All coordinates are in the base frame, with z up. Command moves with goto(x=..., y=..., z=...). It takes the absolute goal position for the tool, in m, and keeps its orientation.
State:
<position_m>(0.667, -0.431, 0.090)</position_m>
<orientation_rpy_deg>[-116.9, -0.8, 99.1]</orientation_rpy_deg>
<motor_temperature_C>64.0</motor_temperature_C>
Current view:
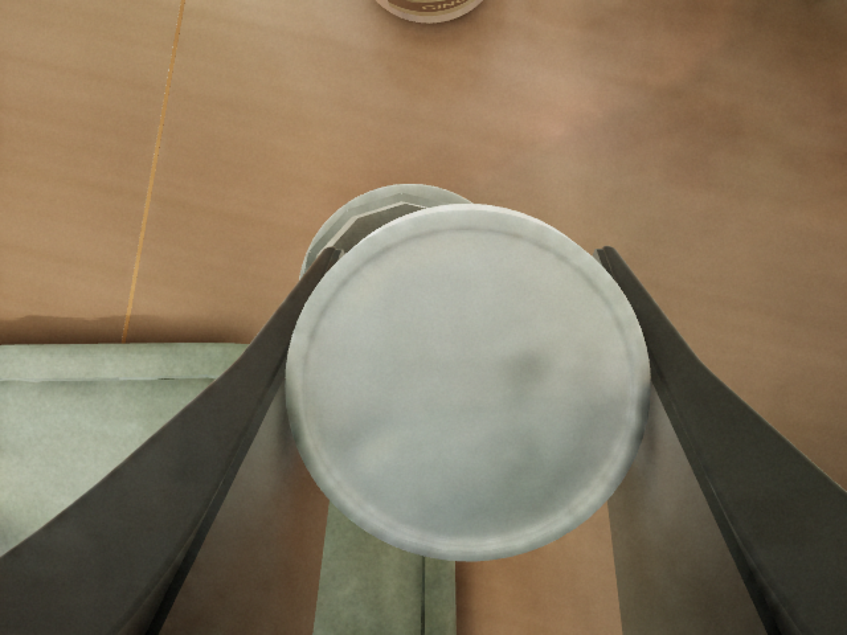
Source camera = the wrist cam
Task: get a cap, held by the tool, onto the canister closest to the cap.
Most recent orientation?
[-116.9, -0.8, 99.1]
